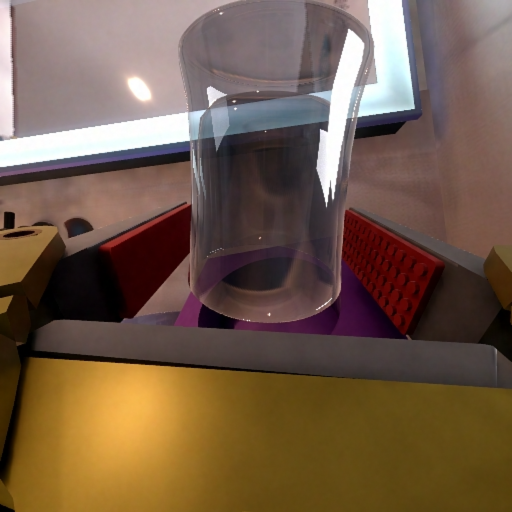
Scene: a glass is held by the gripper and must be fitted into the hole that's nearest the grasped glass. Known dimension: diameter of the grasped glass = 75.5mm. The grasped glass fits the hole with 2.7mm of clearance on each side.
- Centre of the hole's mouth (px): (264, 298)
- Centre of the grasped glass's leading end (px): (263, 271)
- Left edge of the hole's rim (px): (198, 320)
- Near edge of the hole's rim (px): (285, 366)
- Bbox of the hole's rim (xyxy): [197, 257, 341, 370]
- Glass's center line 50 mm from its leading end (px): (269, 167)
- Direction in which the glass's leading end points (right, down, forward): [-0.03, 0.90, 0.43]
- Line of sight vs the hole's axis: 46°
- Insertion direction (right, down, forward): [0.26, 0.81, 0.52]
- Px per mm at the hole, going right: 1.7
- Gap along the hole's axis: 19.2 mm
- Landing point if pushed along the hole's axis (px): (271, 297)
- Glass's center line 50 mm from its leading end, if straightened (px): (233, 173)
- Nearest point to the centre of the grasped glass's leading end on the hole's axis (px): (256, 272)

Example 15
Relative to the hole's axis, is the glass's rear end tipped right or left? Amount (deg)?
Right, 17°

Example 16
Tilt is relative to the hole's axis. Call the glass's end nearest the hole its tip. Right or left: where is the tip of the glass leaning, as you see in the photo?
left

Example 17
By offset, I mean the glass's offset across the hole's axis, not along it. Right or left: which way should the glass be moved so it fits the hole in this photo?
left

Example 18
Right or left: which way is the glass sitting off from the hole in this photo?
right

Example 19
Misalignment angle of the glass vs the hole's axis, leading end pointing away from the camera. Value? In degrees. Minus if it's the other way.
-5

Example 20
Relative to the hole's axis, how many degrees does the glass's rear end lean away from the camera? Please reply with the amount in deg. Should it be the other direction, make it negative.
5
